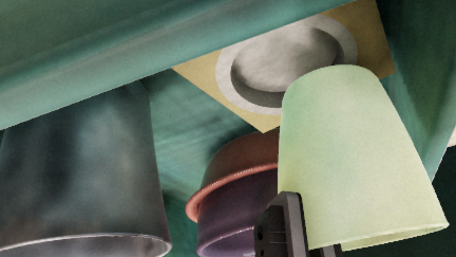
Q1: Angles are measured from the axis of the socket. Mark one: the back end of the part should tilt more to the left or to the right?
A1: right

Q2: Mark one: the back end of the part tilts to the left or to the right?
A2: left

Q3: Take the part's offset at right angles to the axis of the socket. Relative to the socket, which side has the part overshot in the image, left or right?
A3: Right

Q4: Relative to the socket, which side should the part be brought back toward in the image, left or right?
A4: Left

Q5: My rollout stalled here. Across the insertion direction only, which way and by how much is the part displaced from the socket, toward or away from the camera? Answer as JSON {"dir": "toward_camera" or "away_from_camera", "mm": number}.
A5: {"dir": "away_from_camera", "mm": 16}

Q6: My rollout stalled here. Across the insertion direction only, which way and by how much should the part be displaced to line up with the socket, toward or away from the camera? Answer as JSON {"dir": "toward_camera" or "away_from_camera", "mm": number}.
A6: {"dir": "toward_camera", "mm": 16}

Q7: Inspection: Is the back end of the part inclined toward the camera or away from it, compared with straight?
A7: The back end is inclined 5° away from the camera.
